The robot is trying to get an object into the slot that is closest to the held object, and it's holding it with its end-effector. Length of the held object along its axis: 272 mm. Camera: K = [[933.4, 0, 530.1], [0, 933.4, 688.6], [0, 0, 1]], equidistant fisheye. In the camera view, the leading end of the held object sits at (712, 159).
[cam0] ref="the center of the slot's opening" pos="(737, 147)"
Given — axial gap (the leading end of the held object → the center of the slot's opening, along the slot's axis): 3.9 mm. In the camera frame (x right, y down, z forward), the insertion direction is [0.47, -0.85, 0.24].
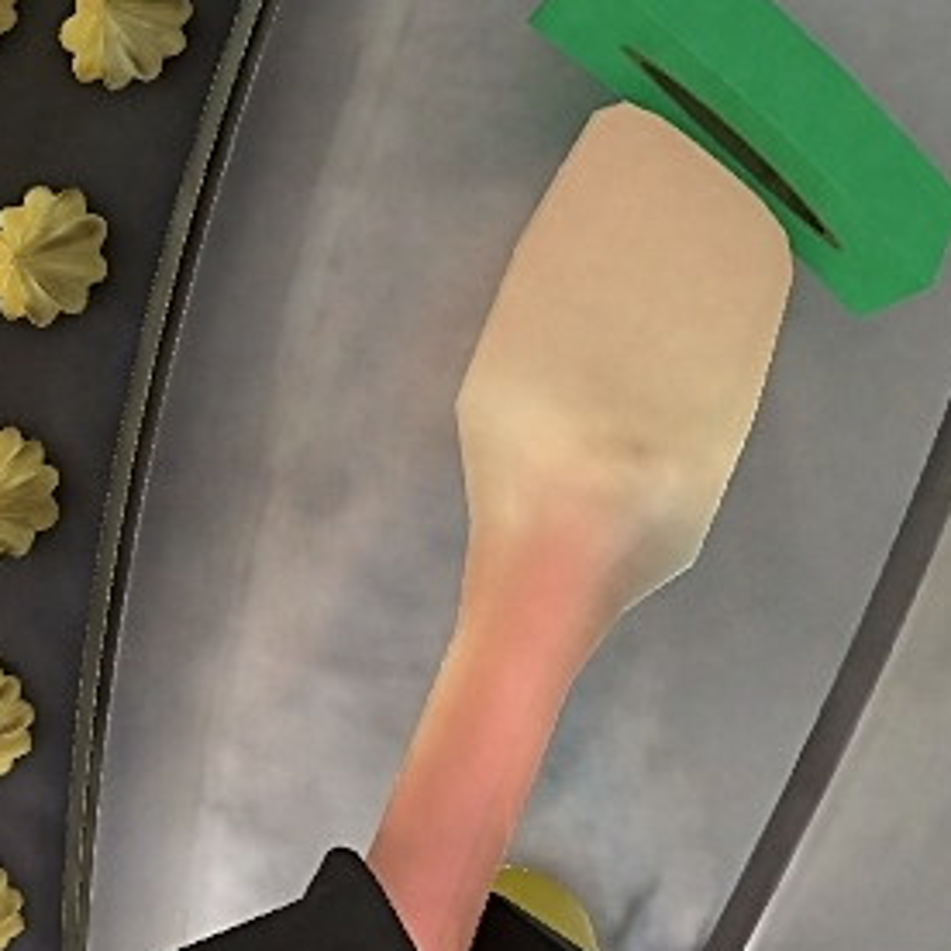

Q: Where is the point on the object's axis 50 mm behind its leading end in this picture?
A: (646, 324)

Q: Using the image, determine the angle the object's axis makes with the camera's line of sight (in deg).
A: 36°

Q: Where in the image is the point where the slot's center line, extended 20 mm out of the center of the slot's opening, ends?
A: (699, 204)

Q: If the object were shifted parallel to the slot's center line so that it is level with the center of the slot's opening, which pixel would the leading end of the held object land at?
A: (719, 149)

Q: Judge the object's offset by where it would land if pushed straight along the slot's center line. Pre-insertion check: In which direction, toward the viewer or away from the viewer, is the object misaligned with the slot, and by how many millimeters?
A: Away from the viewer, 3 mm

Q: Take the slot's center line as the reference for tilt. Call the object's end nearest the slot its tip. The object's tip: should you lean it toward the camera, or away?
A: toward
